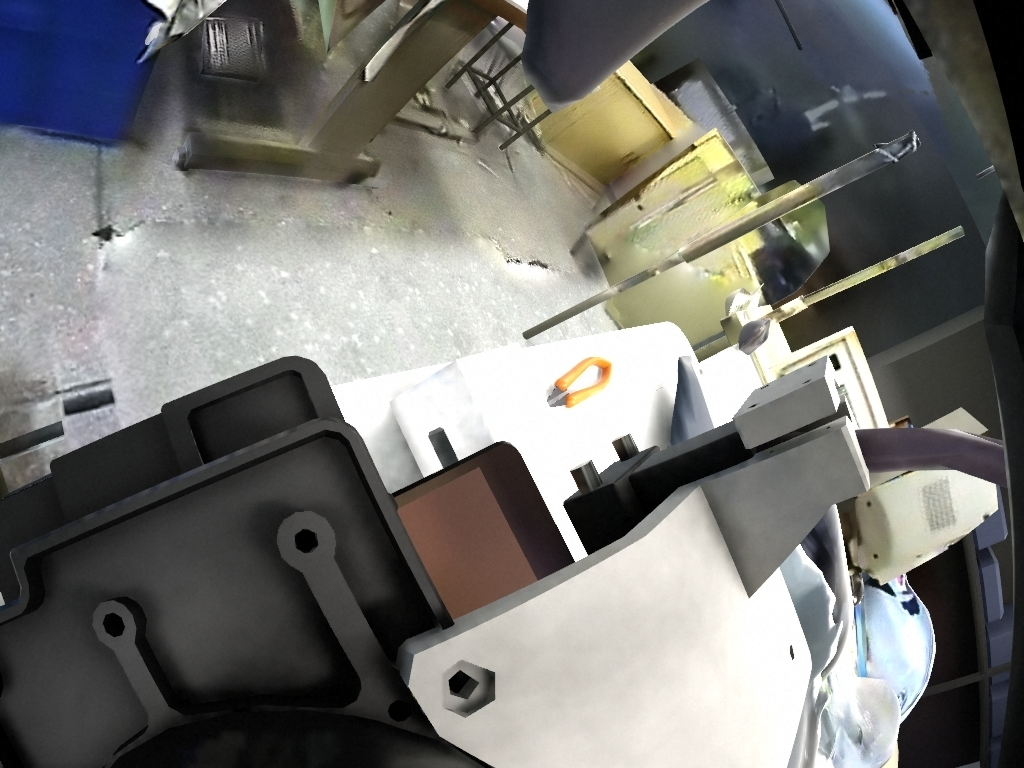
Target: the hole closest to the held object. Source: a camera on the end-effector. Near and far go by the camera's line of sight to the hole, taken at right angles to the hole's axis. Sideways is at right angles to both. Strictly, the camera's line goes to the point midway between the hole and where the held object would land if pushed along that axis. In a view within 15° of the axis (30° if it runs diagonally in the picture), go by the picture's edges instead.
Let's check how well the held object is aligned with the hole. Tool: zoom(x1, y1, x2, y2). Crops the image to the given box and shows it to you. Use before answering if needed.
zoom(370, 370, 750, 750)
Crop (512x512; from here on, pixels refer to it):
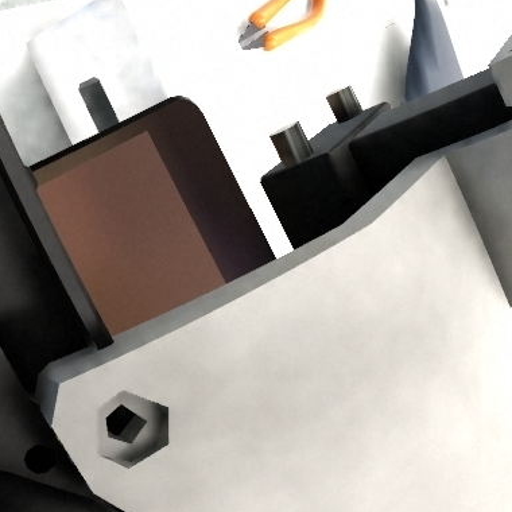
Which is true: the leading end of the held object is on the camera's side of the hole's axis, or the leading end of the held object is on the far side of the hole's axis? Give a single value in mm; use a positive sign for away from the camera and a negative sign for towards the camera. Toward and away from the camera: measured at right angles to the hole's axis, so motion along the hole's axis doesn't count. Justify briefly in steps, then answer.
Leading end at (247, 216), hole at (143, 197)
Gap along the axis ≈ 1.4 mm
Pushed straight in, it lands at (249, 214)
Its miss has a component of 72.9 px towards the camera
Scale that way ≈ 2.44 px/mm
Offset = 72.9 / 2.44 = 29.9 mm
Answer: -29.9
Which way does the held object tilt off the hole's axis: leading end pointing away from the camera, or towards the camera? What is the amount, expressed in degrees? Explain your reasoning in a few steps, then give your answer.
Leading end at (247, 216)
50 mm back along its center line: (123, 307)
If it were straight, that would be at (143, 307)
The difference has a component of 17.5 px away from the camera
At about 2.6 px/mm, that's 17.5 / 2.6 = 6.7 mm
Its tail end leans asin(6.7 / 50) = 8° that way, so its leading end points towards the camera
Answer: towards, 8 deg
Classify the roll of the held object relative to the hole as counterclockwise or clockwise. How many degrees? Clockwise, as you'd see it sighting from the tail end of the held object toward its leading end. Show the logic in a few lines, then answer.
Across its leading end, its midline runs from (189, 102) to (302, 323)
Matched to the hole, that would run from (192, 100) to (298, 323)
So it's rolled about 2° counterclockwise
Answer: counterclockwise, 2 deg
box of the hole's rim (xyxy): [76, 74, 211, 309]
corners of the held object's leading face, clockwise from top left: (179, 106), (199, 97), (313, 321), (291, 324)
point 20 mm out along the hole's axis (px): (103, 224)
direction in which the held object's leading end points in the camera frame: [0.64, -0.25, 0.72]
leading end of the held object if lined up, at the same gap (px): (140, 199)
